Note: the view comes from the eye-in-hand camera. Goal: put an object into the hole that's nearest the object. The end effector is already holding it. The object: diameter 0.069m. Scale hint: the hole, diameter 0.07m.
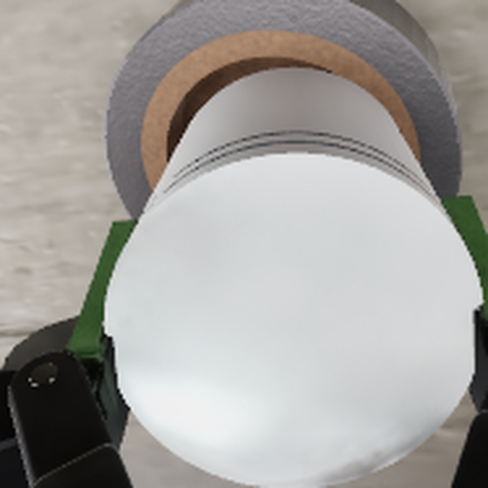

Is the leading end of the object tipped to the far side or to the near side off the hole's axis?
Far side
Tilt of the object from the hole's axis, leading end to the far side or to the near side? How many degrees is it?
Far side, 12°
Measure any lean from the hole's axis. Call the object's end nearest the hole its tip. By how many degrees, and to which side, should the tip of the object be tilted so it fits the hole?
5° to the right
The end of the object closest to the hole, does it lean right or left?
It leans left.
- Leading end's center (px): [293, 183]
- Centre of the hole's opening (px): [278, 163]
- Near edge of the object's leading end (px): [322, 70]
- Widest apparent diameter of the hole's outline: 229 px
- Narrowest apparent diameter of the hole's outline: 196 px
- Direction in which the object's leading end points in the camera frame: [-0.03, -0.25, 0.97]
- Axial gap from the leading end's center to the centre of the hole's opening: 10 mm
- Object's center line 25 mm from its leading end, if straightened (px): [280, 234]
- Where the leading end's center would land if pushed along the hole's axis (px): [297, 166]
